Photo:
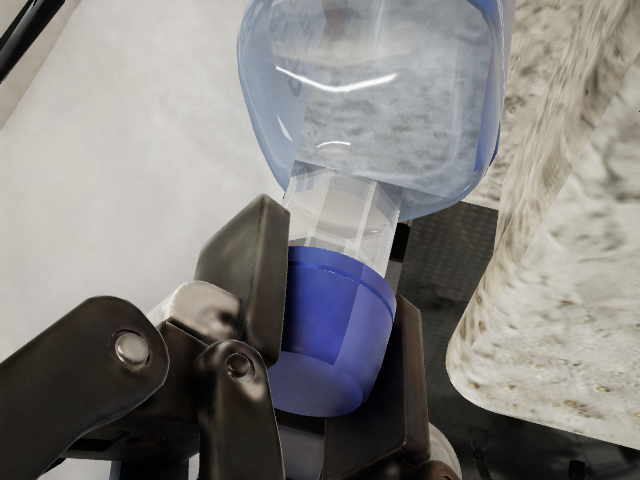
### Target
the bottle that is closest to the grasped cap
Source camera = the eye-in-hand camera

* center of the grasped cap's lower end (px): [319, 290]
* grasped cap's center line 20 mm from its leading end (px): [297, 378]
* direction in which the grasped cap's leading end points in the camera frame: [0.20, -0.77, 0.60]
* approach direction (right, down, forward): [0.24, -0.79, 0.56]
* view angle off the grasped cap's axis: 57°
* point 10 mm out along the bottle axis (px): [310, 312]
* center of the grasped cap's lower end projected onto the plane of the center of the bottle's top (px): [325, 271]

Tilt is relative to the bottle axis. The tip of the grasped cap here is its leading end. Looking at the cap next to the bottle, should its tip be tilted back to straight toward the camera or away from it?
Its tip should be tilted back toward the camera.

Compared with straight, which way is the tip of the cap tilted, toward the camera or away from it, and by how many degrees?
Away from the camera, 3°

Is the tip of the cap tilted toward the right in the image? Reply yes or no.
no

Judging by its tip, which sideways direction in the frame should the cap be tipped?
Right
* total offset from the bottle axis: 0.6 mm
